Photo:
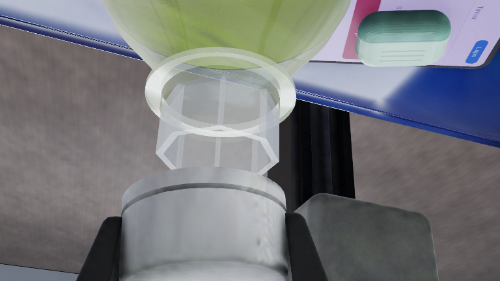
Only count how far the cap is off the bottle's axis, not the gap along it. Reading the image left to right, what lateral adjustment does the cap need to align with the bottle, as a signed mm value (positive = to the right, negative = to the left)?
+1.8 mm
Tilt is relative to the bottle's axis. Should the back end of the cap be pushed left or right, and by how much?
Left, 4°
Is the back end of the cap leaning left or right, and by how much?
Right, 4°
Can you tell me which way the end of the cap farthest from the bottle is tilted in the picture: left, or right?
Right
